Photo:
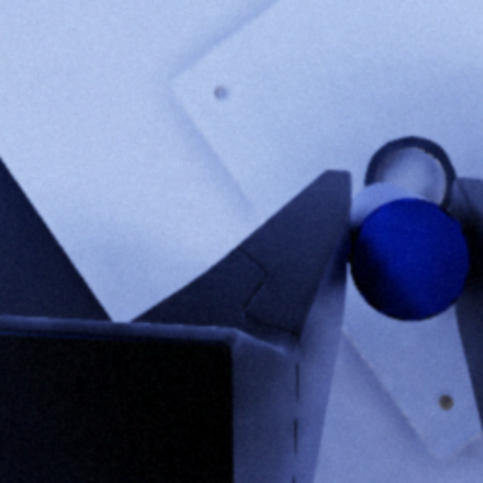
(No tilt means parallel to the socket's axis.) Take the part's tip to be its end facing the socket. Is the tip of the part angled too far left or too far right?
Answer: Too far left

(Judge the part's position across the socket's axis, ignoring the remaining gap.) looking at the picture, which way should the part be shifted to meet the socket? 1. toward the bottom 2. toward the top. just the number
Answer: 2

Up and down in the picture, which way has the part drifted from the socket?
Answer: Down

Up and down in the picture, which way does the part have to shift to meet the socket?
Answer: Up

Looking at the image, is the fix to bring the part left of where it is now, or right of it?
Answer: The fix is to bring it right.

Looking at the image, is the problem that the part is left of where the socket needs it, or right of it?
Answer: It's left of it.
